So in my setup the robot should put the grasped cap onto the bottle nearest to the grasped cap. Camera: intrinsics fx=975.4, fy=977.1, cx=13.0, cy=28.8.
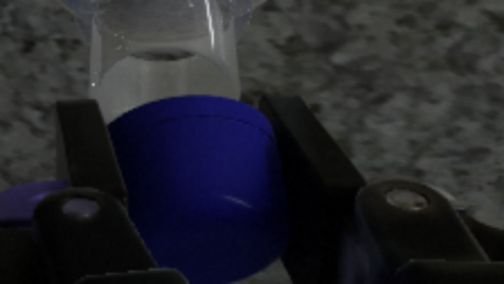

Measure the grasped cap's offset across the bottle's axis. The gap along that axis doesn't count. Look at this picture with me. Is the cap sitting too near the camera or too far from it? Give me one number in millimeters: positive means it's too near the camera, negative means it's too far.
-4.9 mm
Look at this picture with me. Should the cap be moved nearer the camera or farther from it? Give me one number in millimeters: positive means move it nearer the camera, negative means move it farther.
+4.9 mm
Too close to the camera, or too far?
Too far.
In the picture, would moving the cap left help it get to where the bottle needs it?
Yes
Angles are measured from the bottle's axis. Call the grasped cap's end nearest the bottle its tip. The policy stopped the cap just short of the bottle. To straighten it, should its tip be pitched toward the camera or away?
Its tip should be pitched away from the camera.
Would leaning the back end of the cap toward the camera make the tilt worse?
No
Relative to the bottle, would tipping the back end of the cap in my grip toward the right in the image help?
No
